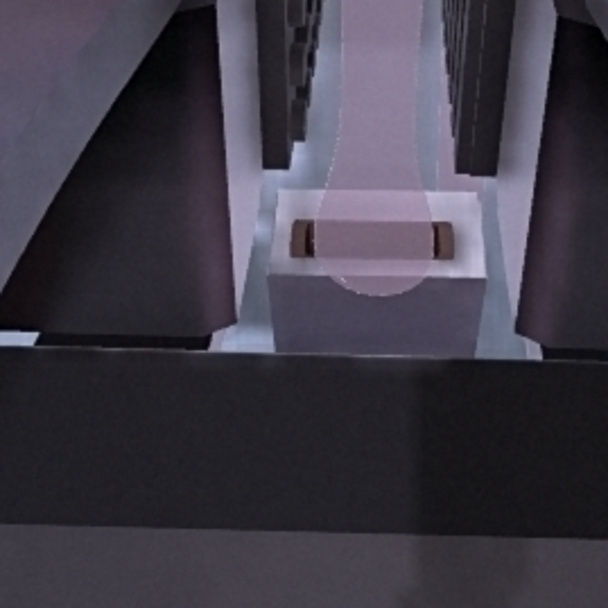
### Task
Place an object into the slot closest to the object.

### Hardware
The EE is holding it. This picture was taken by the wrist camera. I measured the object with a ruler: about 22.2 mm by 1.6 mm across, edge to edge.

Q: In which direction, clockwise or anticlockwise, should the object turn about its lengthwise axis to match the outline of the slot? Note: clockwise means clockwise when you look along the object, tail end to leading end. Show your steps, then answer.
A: Across its leading end, its midline runs from (347, 289) to (396, 295)
Matched to the slot, that would run from (347, 292) to (396, 292)
So it's rolled about 6° clockwise
=> anticlockwise
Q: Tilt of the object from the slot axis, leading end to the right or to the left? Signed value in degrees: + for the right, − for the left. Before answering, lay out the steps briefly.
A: Leading end at (371, 292)
50 mm back along its center line: (377, 123)
If it were straight, that would be at (375, 124)
The difference has a component of 2.3 px to the right
At about 6.2 px/mm, that's 2.3 / 6.2 = 0.4 mm
Its tail end leans asin(0.4 / 50) = 0° that way
=> 0
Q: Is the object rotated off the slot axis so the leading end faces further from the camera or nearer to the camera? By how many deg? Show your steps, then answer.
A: Leading end at (371, 292)
50 mm back along its center line: (377, 123)
If it were straight, that would be at (375, 124)
The difference has a component of 1.6 px further from the camera
At about 4.92 px/mm, that's 1.6 / 4.92 = 0.3 mm
Its tail end leans asin(0.3 / 50) = 0° that way
=> 0°
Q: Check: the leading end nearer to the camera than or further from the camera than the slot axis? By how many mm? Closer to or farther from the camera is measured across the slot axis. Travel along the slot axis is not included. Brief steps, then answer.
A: Leading end at (371, 292), slot at (372, 239)
Gap along the axis ≈ 1.4 mm
Pushed straight in, it lands at (371, 296)
Its miss has a component of 56.8 px nearer to the camera
Scale that way ≈ 4.58 px/mm
Offset = 56.8 / 4.58 = 12.4 mm
=> 12.4 mm nearer
